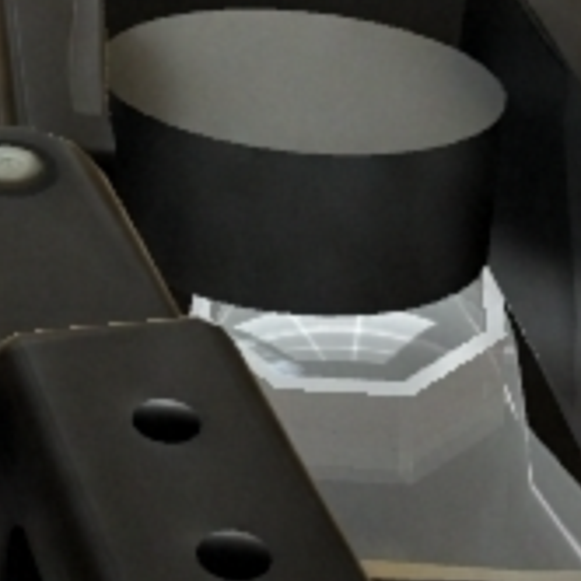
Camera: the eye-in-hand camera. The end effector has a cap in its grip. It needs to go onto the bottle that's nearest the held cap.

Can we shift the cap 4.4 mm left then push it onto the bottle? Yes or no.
No. That move goes the wrong way. Swing the cap's upper end 6° left and 15° to the near side, pivoting on its bottom. Shift the cap 4.4 mm right. Then slide it straight on.
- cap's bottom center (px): [285, 224]
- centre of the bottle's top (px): [346, 286]
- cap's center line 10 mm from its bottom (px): [295, 100]
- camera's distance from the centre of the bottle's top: 17.0 cm
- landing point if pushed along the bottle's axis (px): [287, 287]
